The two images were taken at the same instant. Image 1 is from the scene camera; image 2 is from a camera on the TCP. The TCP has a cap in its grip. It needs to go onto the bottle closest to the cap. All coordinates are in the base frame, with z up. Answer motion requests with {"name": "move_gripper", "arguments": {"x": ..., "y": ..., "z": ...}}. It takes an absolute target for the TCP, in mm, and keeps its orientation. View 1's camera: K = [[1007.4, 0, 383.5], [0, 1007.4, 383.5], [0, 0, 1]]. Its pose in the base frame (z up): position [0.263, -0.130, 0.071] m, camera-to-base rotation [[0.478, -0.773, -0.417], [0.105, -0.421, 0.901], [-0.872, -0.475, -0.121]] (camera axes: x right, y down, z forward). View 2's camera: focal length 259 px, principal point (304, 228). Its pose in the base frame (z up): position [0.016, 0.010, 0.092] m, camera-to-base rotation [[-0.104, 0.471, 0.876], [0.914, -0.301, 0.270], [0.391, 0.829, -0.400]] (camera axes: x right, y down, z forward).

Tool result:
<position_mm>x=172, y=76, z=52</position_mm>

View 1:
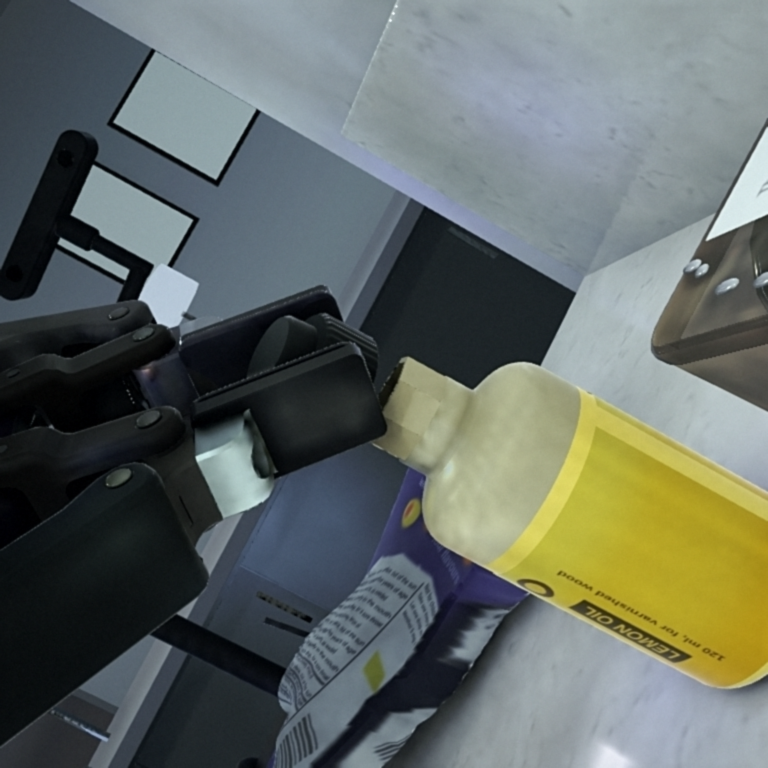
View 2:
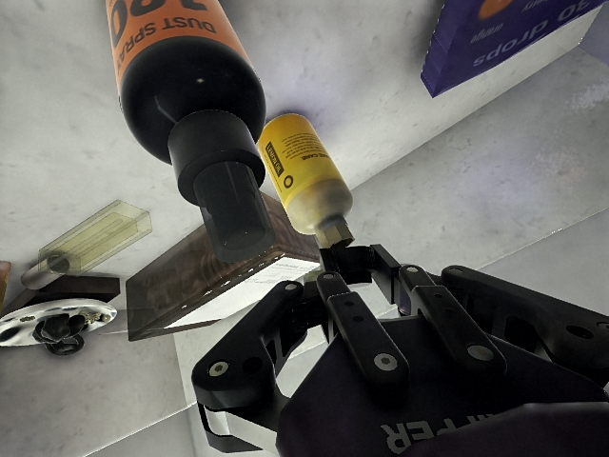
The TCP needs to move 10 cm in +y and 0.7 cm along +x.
{"name": "move_gripper", "arguments": {"x": 179, "y": 176, "z": 52}}
